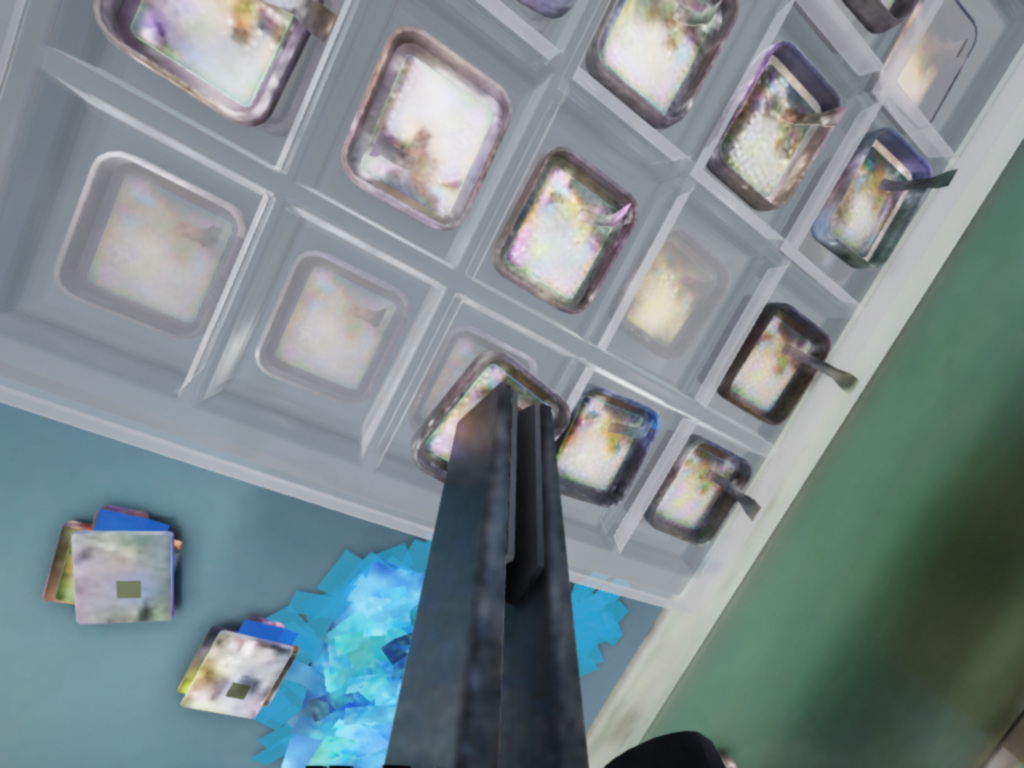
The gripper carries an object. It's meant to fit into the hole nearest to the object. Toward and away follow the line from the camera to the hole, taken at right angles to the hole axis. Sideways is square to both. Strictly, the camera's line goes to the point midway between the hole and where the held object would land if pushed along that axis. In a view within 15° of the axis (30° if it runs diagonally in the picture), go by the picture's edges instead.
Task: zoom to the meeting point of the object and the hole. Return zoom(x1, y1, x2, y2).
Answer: zoom(260, 130, 730, 600)
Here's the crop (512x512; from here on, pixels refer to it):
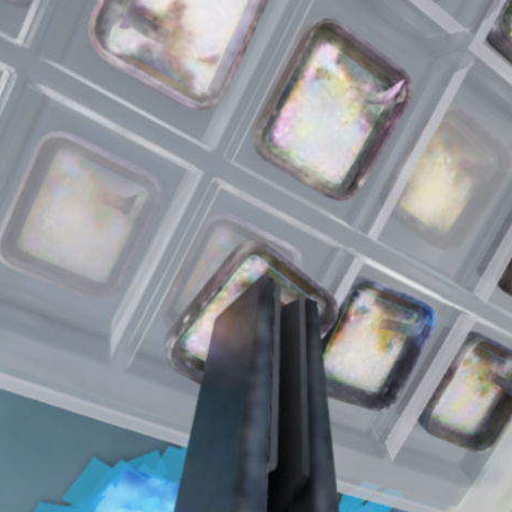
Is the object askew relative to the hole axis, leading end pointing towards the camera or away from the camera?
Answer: Towards
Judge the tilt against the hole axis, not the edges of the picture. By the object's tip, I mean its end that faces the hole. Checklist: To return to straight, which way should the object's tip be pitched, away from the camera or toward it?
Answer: The tip should be pitched 6° away from the camera.
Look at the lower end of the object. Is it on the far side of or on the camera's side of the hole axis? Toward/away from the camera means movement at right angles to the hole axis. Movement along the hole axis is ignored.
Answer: Far side
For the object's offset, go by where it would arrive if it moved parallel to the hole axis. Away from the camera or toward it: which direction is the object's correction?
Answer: Toward the camera.
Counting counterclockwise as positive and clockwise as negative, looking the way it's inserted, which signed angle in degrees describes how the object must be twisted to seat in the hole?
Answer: 11°
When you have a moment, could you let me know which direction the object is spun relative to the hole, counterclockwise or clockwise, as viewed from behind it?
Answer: Clockwise
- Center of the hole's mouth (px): (244, 308)
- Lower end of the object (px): (249, 320)
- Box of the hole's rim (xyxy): [124, 177, 356, 419]
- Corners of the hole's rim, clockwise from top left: (222, 177), (356, 251), (262, 419), (124, 370)
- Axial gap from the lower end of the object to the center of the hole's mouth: 3.0 mm
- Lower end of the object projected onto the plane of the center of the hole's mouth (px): (247, 317)
